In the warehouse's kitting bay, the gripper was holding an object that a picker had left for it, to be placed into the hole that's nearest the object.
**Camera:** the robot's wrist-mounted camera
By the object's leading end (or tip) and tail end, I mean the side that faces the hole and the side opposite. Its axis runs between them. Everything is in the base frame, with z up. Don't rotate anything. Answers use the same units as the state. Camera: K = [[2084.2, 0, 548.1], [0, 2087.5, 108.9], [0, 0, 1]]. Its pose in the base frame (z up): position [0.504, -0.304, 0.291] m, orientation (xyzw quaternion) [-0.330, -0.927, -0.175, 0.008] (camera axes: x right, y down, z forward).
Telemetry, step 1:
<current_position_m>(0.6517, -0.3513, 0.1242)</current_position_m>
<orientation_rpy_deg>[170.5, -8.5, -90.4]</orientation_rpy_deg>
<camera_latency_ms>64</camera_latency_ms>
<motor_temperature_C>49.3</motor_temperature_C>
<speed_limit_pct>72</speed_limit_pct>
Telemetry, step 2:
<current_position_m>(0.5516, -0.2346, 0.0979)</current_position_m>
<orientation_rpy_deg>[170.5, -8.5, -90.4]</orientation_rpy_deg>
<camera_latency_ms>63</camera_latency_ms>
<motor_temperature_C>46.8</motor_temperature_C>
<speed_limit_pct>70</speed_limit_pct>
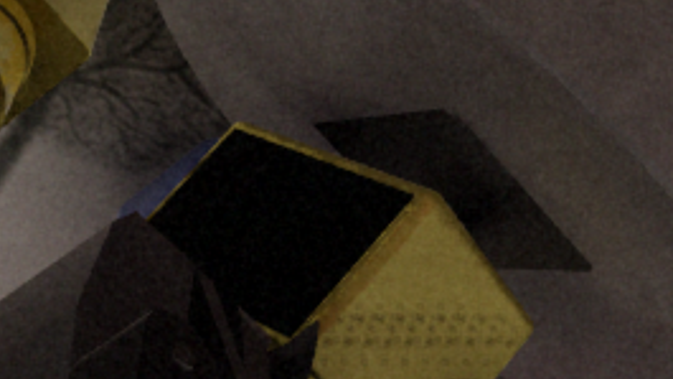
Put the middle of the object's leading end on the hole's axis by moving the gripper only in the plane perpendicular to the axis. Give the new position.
(0.5523, -0.2311, 0.0966)

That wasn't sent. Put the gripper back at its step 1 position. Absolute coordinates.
(0.6517, -0.3513, 0.1242)
